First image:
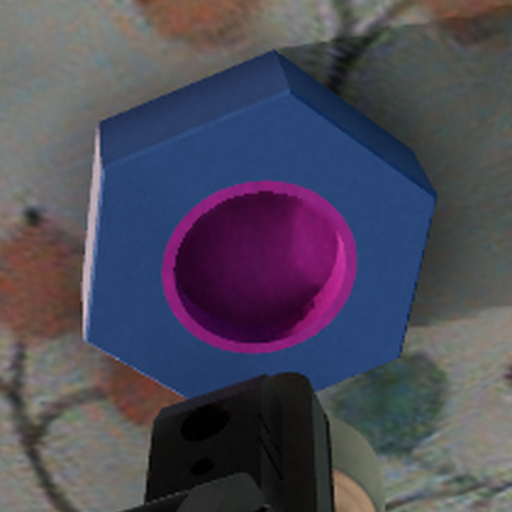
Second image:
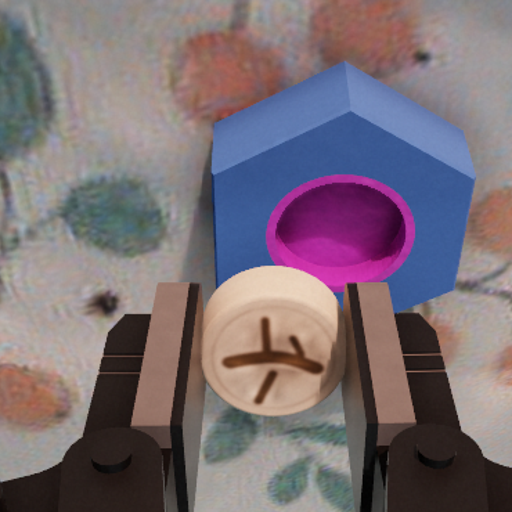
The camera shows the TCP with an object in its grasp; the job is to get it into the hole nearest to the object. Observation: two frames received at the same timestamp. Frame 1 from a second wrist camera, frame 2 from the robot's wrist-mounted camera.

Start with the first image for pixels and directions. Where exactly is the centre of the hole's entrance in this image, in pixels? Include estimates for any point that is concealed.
[260, 270]
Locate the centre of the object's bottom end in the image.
[292, 474]
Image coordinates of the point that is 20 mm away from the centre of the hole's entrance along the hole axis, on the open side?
[279, 339]
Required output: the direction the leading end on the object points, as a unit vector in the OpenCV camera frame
[0.01, -0.58, 0.82]
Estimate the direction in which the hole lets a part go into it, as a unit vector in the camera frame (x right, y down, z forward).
[-0.18, -0.50, 0.85]
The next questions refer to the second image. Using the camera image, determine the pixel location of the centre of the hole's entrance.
[340, 236]
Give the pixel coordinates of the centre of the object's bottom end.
[273, 326]
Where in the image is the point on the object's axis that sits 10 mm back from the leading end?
[273, 359]
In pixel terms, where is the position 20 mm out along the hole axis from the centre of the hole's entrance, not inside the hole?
[347, 303]
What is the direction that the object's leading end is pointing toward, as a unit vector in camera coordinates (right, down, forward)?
[-0.07, -0.54, 0.84]
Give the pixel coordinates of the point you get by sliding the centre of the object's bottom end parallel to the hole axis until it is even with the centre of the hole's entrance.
[271, 215]
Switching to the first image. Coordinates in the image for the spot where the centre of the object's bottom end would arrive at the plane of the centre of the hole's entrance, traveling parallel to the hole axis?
[262, 351]
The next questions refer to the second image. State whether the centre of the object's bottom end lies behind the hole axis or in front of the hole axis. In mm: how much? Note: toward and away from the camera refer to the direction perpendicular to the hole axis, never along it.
6.2 mm in front
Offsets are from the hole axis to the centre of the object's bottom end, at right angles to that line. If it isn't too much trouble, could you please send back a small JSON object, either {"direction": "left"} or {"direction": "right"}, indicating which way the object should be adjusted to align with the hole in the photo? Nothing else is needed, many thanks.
{"direction": "right"}
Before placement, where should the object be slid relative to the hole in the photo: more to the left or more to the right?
It should be slid more to the right.
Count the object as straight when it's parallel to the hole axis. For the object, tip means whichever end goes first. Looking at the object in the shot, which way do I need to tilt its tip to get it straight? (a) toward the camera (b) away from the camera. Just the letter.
a
